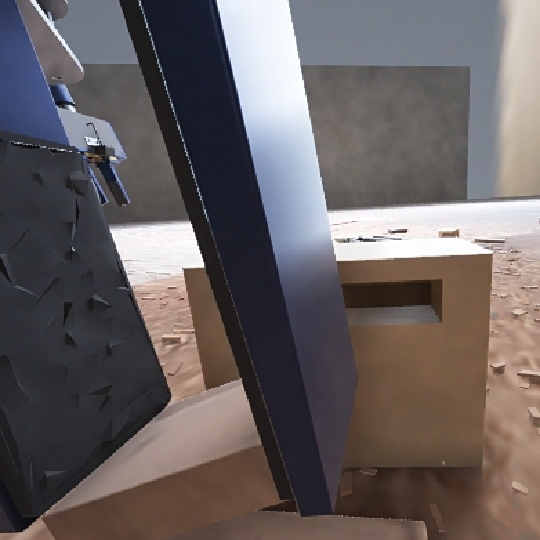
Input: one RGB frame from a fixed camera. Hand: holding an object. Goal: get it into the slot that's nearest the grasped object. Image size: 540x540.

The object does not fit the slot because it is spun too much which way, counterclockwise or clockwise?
counterclockwise
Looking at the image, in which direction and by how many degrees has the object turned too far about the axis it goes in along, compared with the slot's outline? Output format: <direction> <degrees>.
counterclockwise 20
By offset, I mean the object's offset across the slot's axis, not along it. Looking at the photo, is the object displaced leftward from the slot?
Yes
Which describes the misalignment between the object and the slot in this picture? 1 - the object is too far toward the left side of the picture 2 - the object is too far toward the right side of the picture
1
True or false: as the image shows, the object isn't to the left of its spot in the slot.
False
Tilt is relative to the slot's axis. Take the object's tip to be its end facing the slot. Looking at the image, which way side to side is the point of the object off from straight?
Right
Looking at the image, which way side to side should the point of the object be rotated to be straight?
Left
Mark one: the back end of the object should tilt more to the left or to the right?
right
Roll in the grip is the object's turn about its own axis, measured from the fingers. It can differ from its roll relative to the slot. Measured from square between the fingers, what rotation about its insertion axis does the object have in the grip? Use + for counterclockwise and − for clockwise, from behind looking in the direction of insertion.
10°
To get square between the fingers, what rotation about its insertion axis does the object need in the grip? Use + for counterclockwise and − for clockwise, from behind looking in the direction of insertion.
-10°
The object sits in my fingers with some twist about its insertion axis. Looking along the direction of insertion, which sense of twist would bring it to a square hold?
Clockwise
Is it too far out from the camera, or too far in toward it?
Too far out from the camera, 18 mm.
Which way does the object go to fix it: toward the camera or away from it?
Toward the camera, 18 mm.
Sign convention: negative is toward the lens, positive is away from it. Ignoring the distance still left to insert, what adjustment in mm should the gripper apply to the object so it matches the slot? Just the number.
-18
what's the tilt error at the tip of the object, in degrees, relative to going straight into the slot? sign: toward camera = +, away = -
-3°
